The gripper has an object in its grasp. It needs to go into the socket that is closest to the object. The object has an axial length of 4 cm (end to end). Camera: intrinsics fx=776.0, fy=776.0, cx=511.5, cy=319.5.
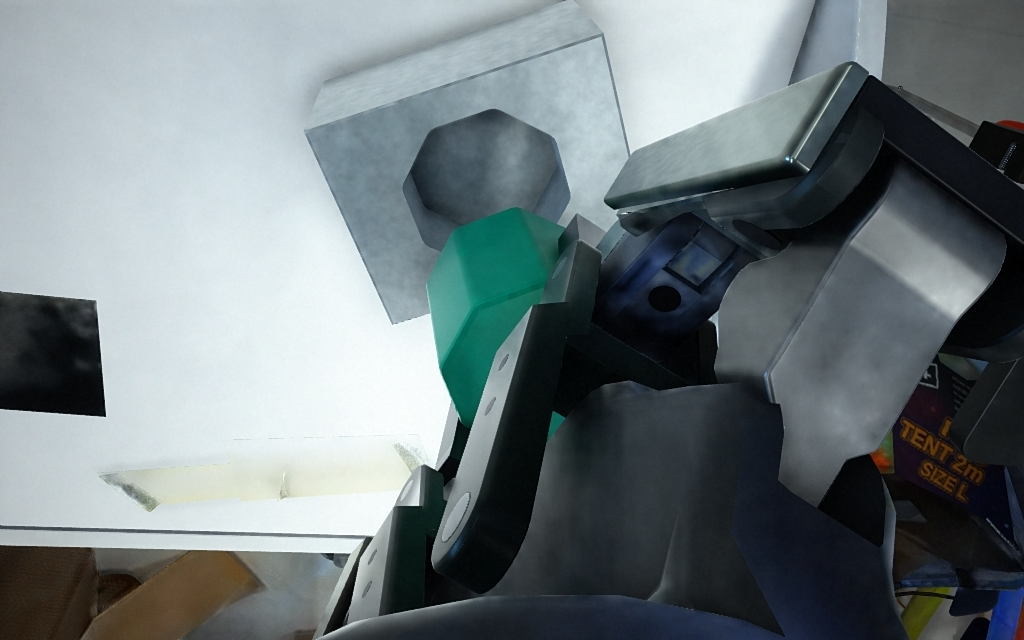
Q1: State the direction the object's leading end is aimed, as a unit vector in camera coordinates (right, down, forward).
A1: [-0.17, -0.48, 0.86]
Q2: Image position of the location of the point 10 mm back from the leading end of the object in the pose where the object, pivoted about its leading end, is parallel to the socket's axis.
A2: [512, 304]
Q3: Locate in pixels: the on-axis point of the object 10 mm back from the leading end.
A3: [515, 302]
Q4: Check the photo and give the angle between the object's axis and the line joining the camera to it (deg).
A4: 28
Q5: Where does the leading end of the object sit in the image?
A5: [509, 283]
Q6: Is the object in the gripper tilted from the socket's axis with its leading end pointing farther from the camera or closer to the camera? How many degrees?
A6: 2° farther
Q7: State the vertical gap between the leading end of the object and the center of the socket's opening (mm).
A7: 16.4
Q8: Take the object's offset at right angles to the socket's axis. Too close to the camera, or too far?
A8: Too far.
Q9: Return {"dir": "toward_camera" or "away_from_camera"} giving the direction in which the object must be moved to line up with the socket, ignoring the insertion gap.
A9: {"dir": "toward_camera"}
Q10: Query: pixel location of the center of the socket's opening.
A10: [488, 193]
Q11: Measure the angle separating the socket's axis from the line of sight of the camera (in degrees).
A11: 23
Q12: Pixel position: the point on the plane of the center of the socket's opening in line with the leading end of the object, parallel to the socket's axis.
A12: [503, 254]
